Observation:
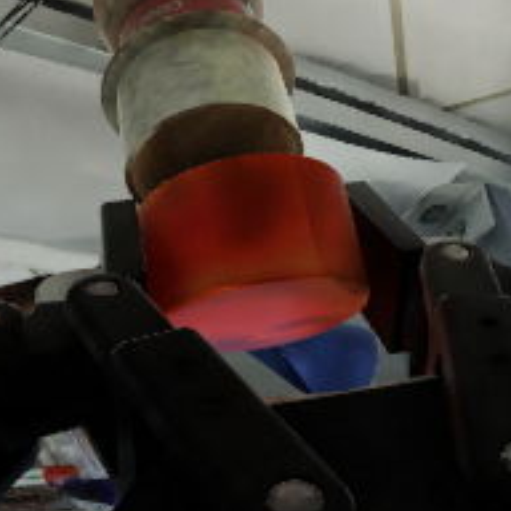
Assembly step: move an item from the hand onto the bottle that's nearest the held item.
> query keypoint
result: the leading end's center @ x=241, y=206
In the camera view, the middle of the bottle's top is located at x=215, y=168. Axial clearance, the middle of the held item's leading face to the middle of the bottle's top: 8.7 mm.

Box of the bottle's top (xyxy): [124, 101, 304, 225]
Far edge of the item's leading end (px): x=249, y=245
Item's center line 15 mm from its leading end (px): x=253, y=274
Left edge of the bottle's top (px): x=126, y=188
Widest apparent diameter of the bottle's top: 182 px
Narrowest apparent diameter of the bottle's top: 120 px
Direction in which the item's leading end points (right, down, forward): [-0.11, -0.86, 0.50]
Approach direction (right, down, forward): [-0.09, -0.73, 0.67]
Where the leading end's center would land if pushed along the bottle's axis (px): x=234, y=174
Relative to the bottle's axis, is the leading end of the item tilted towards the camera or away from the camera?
Towards
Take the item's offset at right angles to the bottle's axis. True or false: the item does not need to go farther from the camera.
True
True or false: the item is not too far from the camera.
False
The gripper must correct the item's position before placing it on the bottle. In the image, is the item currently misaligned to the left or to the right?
To the right
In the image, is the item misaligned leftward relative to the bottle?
No
